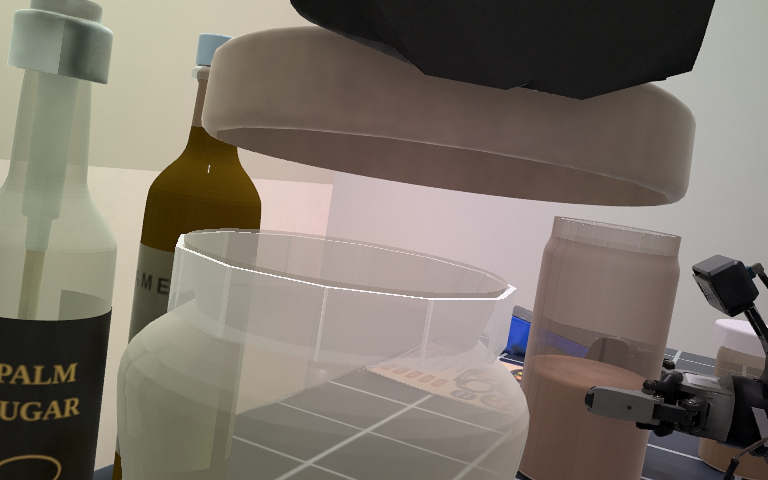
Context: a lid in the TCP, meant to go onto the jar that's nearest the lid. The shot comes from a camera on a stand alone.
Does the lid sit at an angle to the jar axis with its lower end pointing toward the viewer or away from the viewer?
Toward
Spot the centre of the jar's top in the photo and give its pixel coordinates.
(347, 260)
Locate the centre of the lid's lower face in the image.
(437, 172)
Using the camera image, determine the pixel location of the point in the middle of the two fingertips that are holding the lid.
(431, 194)
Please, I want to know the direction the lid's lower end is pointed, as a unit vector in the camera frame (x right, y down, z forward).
[-0.15, 0.99, 0.01]
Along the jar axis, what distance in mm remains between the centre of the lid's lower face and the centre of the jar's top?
23.1 mm
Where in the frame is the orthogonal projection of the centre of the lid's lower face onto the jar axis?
(362, 161)
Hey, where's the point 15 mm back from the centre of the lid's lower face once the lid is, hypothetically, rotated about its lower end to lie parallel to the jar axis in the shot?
(447, 106)
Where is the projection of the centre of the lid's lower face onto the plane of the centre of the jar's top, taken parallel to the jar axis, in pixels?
(421, 271)
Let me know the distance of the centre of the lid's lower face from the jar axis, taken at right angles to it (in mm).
17.4 mm
